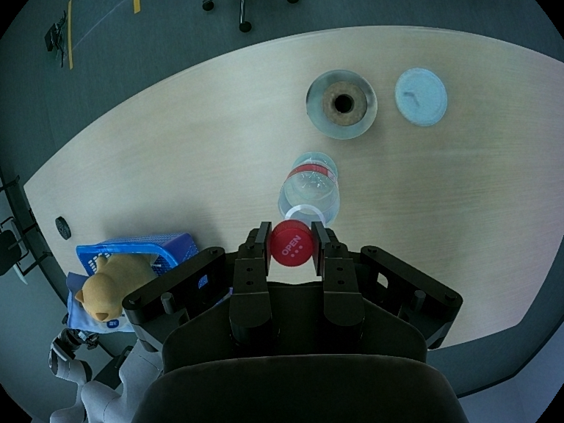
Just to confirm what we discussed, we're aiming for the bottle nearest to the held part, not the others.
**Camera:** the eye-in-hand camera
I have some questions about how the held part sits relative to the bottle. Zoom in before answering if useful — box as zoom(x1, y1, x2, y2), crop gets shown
zoom(230, 190, 330, 290)
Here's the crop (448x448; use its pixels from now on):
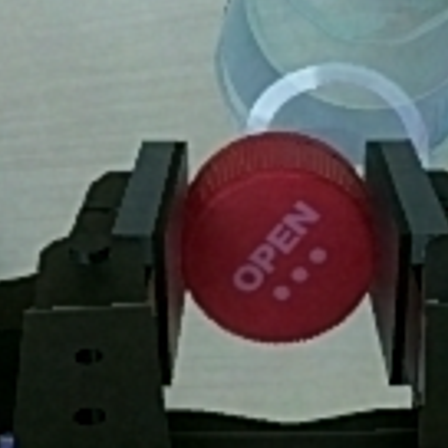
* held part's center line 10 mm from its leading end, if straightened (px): (266, 257)
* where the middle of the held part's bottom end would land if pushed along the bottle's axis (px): (296, 147)
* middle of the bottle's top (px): (335, 150)
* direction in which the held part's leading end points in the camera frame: [0.02, -0.29, 0.96]
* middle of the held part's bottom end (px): (277, 219)
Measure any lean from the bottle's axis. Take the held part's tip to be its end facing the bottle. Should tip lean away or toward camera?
toward
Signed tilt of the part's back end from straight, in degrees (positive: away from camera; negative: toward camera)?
-11°
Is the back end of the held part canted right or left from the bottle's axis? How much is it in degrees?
7° right
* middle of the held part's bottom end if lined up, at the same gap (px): (320, 223)
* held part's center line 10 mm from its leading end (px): (278, 247)
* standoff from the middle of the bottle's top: 22.7 mm
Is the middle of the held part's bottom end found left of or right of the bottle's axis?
left
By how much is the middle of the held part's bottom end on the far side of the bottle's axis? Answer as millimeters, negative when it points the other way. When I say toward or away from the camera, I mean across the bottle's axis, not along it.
+1.3
